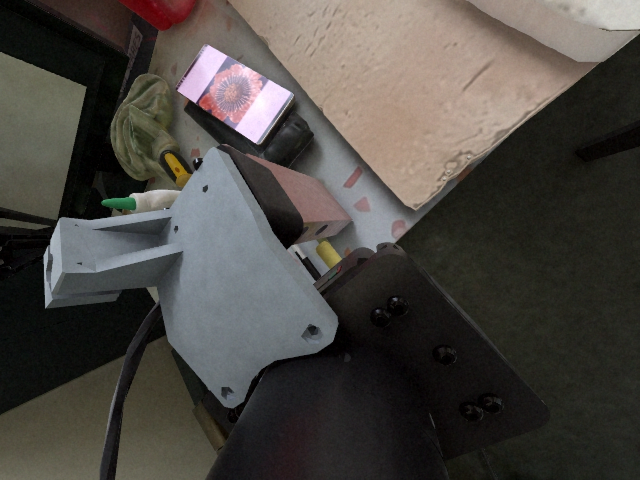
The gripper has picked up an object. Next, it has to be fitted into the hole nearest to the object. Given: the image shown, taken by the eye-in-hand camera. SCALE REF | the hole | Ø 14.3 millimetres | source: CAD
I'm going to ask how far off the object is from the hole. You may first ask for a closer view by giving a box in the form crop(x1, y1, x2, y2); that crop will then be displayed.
crop(250, 200, 350, 300)
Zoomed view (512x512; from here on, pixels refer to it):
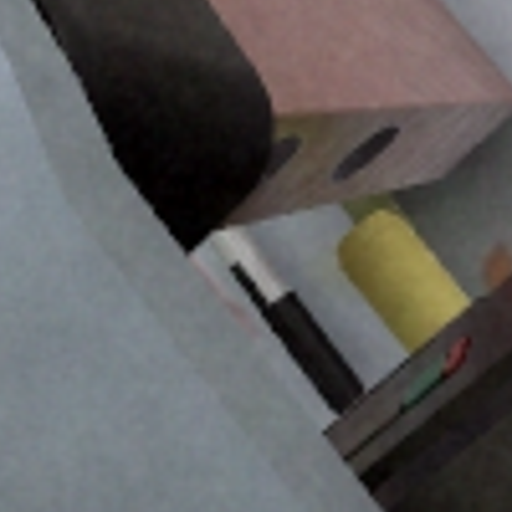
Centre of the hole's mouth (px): (364, 154)
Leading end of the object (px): (359, 229)
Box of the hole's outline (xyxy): [330, 125, 399, 182]
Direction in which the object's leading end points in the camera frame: [-0.62, -0.76, 0.21]
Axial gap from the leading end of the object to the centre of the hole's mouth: 9.8 mm
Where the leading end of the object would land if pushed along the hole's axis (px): (322, 182)
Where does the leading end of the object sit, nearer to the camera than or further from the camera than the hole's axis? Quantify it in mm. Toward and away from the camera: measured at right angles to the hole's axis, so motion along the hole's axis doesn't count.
Can't tell exactly from this view: somewhere between 12.0 mm nearer and 4.0 mm further. I'd look again from closer, or from another side.
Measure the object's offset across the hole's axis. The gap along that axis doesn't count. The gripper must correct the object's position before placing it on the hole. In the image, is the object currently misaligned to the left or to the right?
To the left
